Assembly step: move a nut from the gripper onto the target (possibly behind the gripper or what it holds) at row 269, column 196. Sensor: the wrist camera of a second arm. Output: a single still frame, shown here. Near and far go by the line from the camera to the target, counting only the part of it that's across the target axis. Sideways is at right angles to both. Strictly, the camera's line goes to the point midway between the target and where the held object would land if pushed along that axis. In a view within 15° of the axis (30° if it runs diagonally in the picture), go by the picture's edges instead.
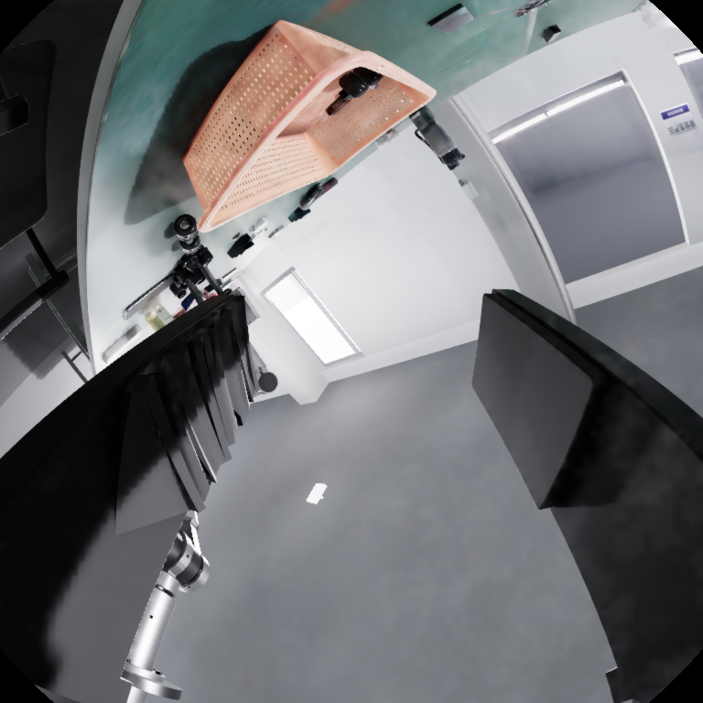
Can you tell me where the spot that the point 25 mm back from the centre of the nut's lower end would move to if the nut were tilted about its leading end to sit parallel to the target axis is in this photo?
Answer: (202, 280)
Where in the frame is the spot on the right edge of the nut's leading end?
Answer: (202, 267)
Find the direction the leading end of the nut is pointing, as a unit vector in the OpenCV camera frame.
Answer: [-0.55, -0.81, -0.20]
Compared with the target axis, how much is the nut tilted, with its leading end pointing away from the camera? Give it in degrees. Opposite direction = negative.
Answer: 6
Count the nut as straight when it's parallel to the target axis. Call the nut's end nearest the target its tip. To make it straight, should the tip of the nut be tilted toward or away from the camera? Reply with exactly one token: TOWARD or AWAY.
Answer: TOWARD
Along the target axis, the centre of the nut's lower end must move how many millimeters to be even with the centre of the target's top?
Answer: Hard to tell at this size: probably 0 to 35 mm. A closer look would help.
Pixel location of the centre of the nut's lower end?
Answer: (195, 272)
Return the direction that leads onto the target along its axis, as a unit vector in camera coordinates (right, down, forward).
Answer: [-0.60, -0.73, -0.32]
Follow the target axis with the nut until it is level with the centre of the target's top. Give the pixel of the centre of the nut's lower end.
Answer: (194, 270)
